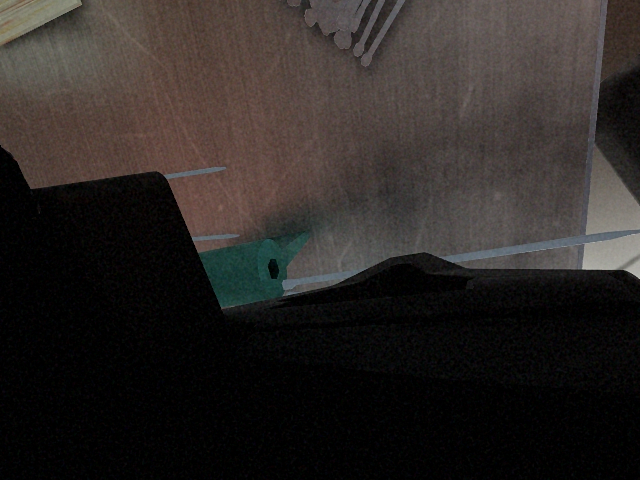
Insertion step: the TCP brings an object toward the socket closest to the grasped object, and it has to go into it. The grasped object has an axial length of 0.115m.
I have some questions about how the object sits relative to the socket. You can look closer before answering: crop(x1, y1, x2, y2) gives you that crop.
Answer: crop(240, 230, 360, 350)
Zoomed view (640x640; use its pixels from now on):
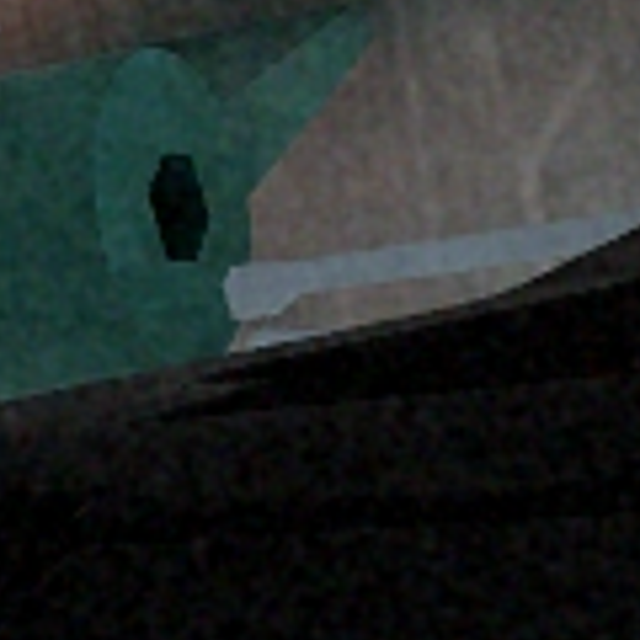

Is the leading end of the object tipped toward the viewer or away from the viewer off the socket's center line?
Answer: away

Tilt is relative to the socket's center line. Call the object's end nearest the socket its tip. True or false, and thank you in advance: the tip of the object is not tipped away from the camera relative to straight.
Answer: False

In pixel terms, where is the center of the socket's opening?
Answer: (180,207)

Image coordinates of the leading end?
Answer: (226,294)

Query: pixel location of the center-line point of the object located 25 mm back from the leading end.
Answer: (515,252)

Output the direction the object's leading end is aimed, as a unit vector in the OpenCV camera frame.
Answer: [-0.90, 0.18, 0.40]

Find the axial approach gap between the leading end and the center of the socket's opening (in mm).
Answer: 3 mm

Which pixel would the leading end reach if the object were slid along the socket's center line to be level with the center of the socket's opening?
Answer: (191,300)

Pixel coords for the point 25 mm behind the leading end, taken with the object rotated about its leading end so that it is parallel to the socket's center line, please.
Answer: (527,249)
